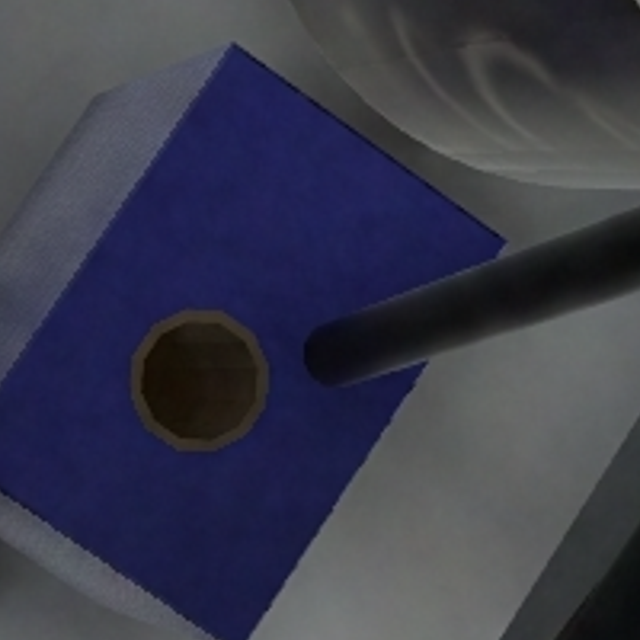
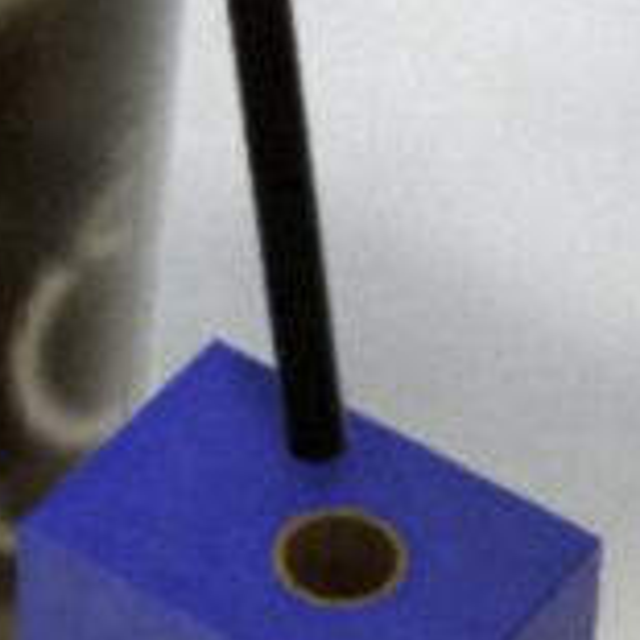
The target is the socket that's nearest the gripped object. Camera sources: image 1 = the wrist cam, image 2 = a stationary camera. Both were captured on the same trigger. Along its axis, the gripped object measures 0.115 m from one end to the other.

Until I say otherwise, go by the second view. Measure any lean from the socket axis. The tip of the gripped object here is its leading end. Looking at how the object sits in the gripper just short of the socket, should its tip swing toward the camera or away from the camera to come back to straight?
Its tip should swing 5° away from the camera.
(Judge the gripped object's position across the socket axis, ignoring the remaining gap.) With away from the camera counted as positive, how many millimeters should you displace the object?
-8.2 mm
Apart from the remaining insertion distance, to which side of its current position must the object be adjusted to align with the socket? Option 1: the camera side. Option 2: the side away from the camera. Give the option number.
1
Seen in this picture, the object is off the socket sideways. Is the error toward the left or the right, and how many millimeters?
Toward the left, 1.7 mm
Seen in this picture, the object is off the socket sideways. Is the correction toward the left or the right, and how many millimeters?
Toward the right, 1.7 mm
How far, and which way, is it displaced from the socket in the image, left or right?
1.7 mm left
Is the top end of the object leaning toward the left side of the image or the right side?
Left side
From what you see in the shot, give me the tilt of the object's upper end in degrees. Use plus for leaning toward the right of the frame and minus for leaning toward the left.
-7°
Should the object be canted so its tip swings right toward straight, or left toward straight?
Left
